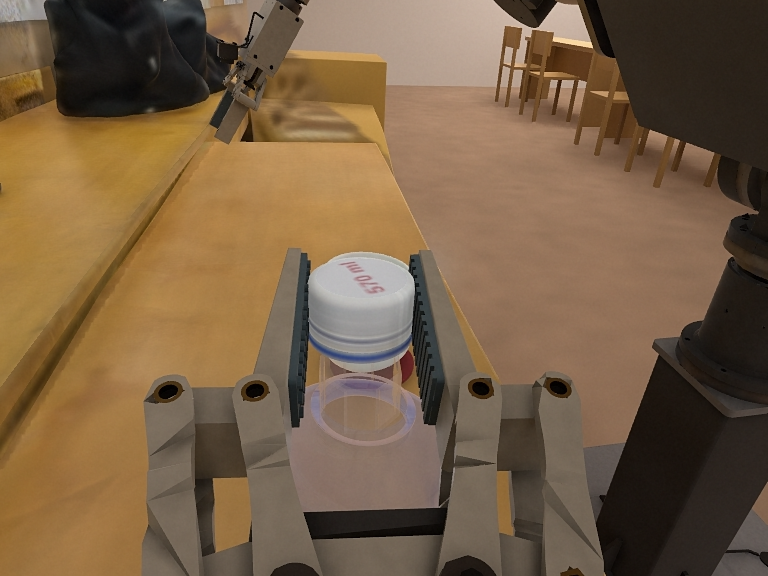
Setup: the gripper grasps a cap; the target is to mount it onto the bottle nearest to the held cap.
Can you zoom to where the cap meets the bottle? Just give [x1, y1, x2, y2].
[290, 240, 470, 420]
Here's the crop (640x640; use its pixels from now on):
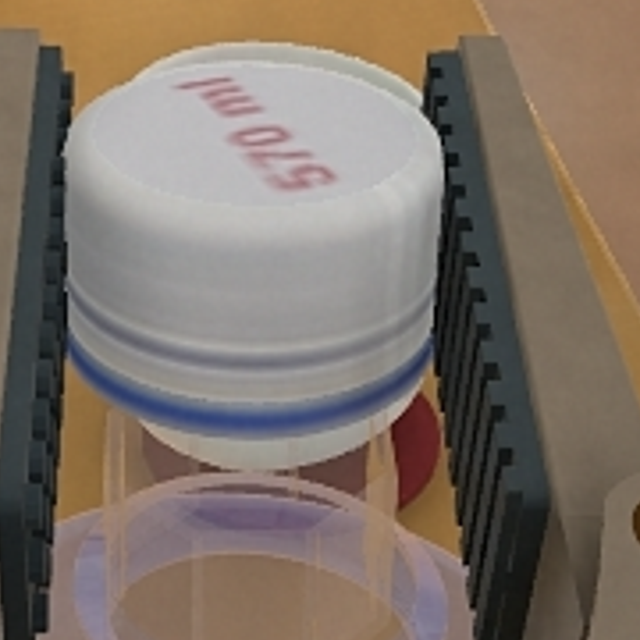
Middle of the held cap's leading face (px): (249, 334)
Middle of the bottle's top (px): (247, 444)
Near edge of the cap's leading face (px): (248, 443)
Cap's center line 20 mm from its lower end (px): (255, 139)
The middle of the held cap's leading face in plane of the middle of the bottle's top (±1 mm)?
No
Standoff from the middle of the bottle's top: 0.88 cm
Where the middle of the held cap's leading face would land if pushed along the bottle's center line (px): (248, 411)
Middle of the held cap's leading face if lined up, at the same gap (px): (248, 366)
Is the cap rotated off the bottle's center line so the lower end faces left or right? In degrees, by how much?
Left, 1 deg
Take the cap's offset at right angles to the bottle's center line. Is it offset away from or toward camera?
Away
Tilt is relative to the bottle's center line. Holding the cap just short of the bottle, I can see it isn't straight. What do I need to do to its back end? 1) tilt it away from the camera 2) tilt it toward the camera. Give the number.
2
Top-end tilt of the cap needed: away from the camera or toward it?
The top end needs tilting 3° toward the camera.
